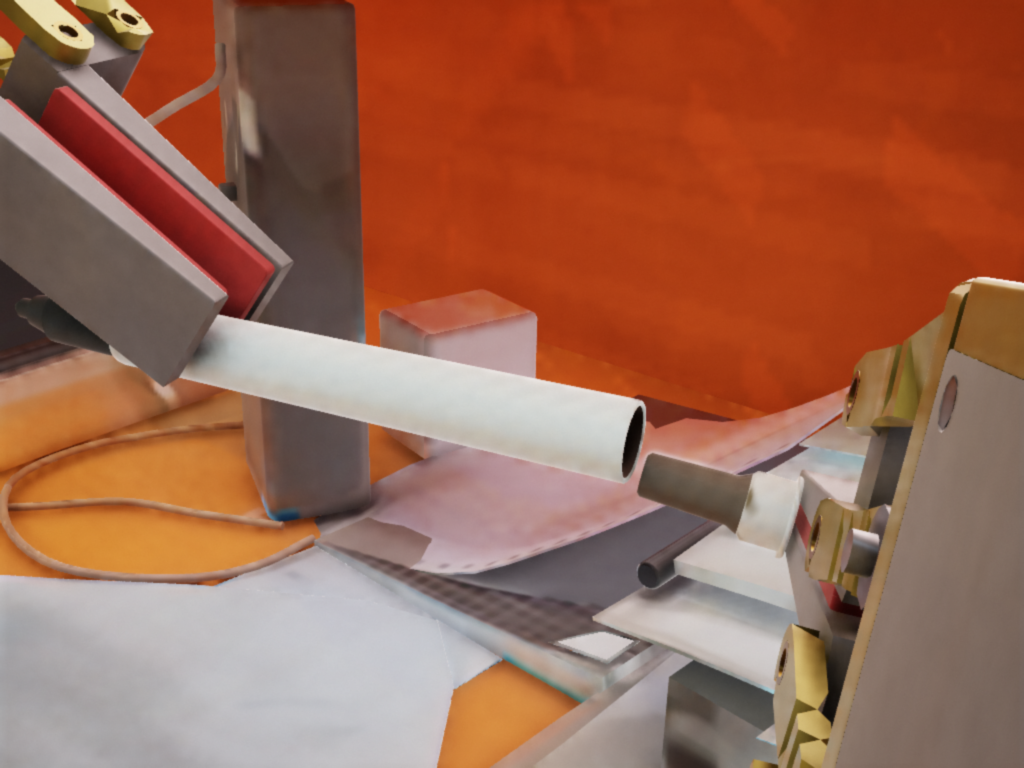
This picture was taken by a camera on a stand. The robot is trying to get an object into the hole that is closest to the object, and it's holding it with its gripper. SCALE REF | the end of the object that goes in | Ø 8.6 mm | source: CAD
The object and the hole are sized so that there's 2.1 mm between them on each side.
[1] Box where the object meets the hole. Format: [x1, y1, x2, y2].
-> [570, 370, 840, 640]
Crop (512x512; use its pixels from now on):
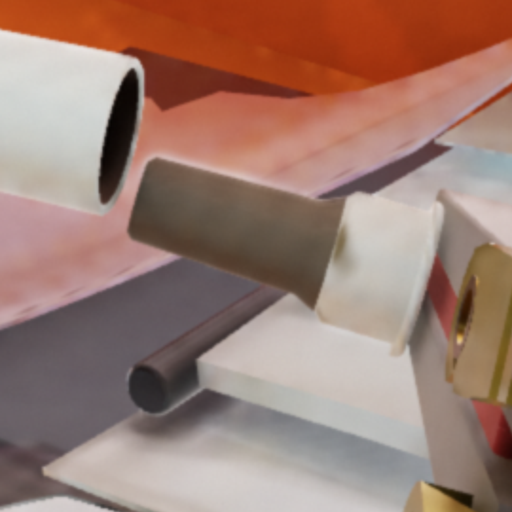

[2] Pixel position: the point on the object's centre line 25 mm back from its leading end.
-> (396, 273)

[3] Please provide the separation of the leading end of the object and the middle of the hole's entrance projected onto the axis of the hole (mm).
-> 1.3 mm

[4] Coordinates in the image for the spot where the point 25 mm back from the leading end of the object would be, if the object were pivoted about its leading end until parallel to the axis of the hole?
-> (399, 254)

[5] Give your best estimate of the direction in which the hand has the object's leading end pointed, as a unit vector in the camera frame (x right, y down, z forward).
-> [-0.95, -0.28, 0.17]

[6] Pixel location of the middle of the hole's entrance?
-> (120, 136)

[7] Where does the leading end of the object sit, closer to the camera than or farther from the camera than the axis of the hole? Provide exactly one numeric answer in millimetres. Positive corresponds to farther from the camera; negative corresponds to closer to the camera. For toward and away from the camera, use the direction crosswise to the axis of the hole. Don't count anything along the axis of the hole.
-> 6.7

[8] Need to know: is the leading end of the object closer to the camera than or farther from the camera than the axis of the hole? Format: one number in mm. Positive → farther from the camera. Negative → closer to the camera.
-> 6.7

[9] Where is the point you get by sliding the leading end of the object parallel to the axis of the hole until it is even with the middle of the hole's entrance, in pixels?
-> (124, 193)

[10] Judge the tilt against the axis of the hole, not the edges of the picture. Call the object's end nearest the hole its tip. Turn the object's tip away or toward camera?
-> away

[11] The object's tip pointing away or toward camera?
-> toward

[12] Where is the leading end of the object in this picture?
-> (137, 196)

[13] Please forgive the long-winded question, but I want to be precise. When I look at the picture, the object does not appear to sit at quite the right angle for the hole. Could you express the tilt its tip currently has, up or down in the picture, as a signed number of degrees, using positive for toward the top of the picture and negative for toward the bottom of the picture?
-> +4°

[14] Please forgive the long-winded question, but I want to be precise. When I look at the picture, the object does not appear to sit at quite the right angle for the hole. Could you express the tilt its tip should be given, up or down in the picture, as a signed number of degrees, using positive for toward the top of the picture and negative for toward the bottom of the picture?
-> -4°
